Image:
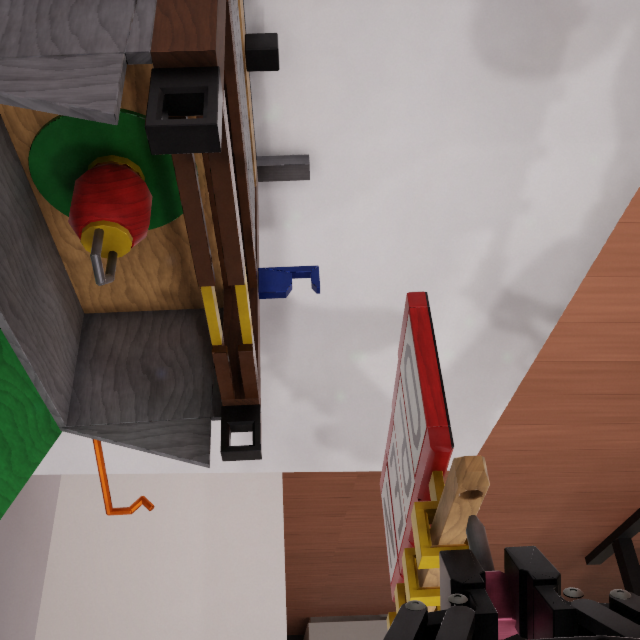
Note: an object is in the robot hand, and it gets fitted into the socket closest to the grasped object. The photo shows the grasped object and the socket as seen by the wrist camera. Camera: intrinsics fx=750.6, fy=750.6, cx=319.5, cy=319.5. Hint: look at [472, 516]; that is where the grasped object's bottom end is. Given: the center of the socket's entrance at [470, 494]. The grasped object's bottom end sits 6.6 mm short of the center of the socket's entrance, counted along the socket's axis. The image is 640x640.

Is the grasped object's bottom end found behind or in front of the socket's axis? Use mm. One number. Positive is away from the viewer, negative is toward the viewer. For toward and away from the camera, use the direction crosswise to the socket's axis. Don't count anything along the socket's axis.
-1.1

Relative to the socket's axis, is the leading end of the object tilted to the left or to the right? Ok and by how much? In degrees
2° left

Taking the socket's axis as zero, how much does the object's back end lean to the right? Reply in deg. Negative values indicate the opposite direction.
2

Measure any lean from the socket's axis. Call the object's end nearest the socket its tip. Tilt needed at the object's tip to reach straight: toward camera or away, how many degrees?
Toward, 9°

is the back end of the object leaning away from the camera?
no
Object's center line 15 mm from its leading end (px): [483, 566]
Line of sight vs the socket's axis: 68°
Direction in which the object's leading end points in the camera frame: [-0.06, -0.71, 0.70]
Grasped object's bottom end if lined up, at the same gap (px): [474, 517]
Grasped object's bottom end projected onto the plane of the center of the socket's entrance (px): [468, 493]
